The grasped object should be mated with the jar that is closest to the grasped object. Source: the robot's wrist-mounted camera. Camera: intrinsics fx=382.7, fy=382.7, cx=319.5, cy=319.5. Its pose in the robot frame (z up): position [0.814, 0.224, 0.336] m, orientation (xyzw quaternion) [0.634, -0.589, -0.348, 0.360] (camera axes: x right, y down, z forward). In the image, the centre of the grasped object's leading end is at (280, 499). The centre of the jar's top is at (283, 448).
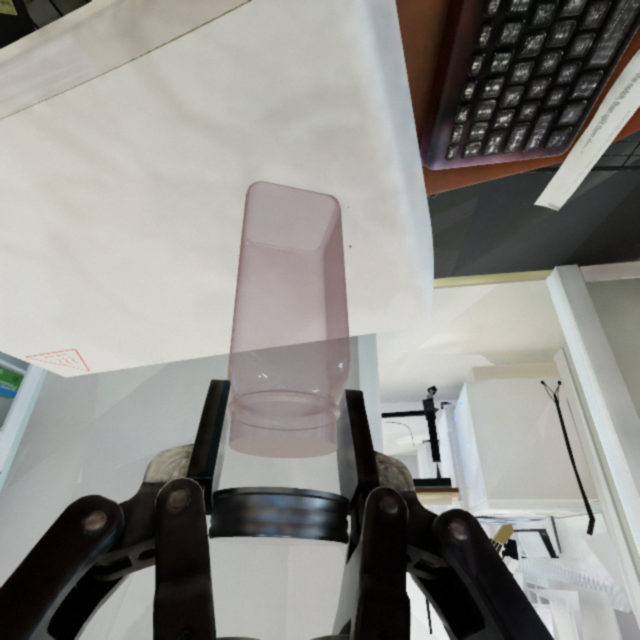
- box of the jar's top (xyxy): [229, 435, 337, 458]
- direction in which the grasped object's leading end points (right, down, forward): [0.03, -0.84, 0.55]
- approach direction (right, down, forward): [0.02, -0.87, 0.50]
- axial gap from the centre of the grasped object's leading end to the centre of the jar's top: 15.9 mm
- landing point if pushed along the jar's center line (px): (284, 447)
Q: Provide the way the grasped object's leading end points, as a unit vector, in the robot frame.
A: [-0.06, -0.02, -1.00]
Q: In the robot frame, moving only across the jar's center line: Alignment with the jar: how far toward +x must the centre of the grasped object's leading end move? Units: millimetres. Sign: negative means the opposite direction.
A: -0.6
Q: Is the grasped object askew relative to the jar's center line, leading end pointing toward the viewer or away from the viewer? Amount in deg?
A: away, 3°
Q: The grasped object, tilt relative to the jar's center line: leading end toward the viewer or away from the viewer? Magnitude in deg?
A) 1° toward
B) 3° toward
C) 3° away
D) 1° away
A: C
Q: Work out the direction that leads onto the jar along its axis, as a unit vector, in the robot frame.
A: [0.00, 0.00, -1.00]
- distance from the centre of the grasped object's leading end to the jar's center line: 0.6 mm
